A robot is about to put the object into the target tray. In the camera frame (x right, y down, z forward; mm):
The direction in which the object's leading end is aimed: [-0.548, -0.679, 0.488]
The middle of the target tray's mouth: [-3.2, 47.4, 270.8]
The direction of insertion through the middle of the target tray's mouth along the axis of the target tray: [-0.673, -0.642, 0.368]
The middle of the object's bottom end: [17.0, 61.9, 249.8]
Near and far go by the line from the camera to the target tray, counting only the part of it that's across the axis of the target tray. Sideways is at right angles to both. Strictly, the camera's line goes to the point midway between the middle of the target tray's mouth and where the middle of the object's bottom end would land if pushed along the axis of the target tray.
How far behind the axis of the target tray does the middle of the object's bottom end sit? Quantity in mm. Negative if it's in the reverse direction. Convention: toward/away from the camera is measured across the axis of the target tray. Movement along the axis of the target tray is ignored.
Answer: -10.9

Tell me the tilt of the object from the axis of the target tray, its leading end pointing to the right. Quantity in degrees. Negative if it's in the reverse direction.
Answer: +7

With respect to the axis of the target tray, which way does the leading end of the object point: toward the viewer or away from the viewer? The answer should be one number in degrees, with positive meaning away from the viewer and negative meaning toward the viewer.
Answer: +7
